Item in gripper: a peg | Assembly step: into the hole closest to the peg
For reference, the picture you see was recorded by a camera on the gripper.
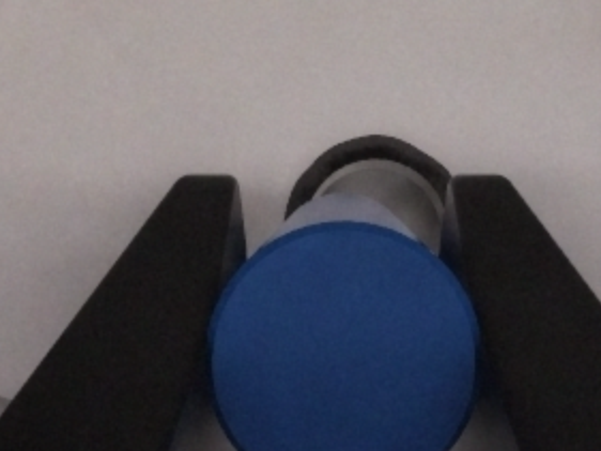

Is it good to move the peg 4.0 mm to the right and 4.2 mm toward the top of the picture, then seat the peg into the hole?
Not yet. Tilt the peg's top 9 degrees toward the top of the picture, pivoting on its lower end. Then make that move, and push it straight in.

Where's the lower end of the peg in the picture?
(342, 263)

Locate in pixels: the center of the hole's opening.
(376, 229)

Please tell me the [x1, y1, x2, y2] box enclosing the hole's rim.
[304, 158, 447, 302]

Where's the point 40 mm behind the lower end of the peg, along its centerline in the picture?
(343, 330)

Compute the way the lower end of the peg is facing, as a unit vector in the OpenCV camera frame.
[-0.02, 0.03, 1.00]

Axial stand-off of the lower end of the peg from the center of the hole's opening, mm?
Can't tell exactly when looking along the axis: probably 0 to 11 mm. A side view would help.

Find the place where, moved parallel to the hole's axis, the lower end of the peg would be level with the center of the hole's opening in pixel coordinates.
(342, 264)

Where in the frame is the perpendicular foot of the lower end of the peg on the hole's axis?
(378, 226)

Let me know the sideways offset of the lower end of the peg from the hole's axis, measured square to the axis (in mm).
5.8 mm
